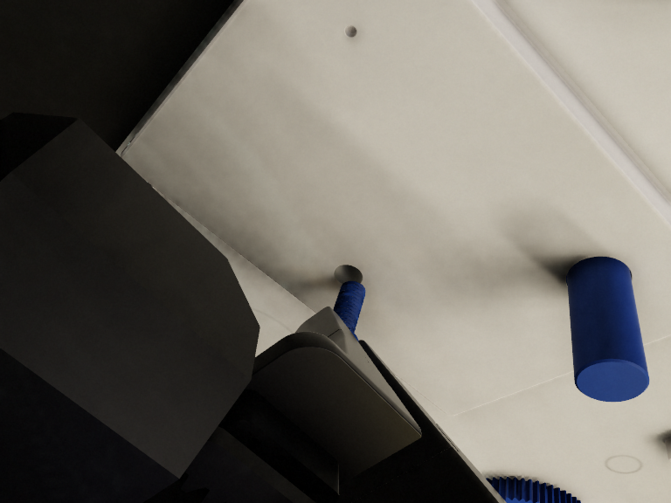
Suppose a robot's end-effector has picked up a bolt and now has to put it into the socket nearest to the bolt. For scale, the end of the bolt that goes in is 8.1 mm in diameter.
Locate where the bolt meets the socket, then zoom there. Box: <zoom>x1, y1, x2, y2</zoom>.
<zoom>290, 250, 390, 350</zoom>
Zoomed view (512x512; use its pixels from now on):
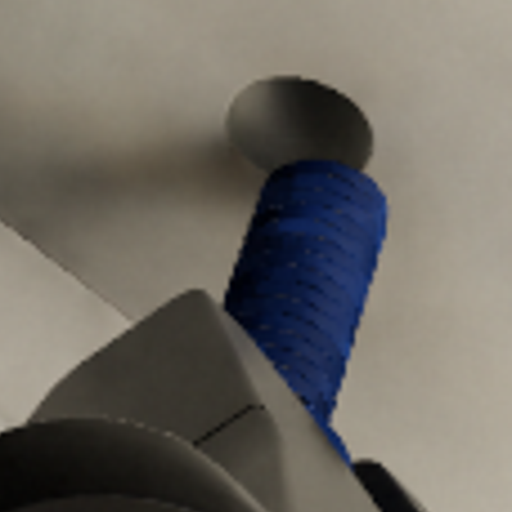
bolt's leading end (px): [325, 205]

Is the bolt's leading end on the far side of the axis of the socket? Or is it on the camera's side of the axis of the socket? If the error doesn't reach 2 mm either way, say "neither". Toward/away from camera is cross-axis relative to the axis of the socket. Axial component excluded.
far side

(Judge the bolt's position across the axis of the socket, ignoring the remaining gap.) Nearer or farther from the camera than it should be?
farther
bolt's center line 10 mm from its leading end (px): [288, 321]
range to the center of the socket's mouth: 19.3 cm
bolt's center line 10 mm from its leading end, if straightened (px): [291, 323]
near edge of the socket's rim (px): [313, 82]
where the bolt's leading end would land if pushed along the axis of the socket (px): [334, 173]
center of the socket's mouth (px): [298, 132]
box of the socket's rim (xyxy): [228, 79, 371, 184]

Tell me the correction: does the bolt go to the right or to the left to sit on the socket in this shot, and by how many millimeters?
To the left, 3 millimeters
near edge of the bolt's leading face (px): [339, 161]
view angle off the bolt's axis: 46.3 degrees
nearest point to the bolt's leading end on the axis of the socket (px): [288, 164]

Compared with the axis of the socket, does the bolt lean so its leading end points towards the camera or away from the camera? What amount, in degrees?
0.6 degrees away
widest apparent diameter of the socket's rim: 146 px
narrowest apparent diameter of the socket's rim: 101 px
